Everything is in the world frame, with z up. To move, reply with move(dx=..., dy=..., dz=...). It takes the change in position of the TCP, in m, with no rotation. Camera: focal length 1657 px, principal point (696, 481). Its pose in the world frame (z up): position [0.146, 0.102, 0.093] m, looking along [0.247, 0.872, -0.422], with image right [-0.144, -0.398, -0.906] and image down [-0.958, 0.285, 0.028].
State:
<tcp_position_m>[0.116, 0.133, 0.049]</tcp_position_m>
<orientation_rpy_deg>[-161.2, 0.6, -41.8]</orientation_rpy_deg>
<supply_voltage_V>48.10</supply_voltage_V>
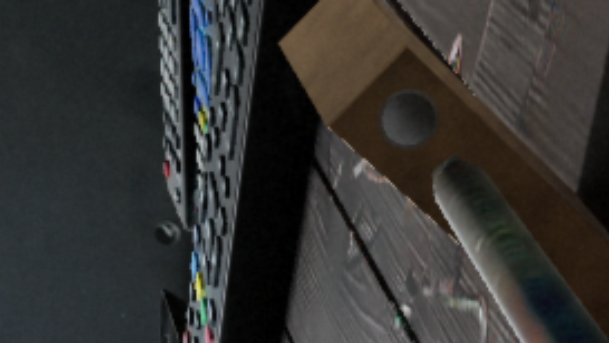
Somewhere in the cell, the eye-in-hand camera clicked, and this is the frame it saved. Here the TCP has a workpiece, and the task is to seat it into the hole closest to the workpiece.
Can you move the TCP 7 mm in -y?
move(dx=0.000, dy=-0.007, dz=0.000)
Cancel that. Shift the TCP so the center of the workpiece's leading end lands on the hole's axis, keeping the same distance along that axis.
move(dx=-0.005, dy=0.005, dz=-0.006)
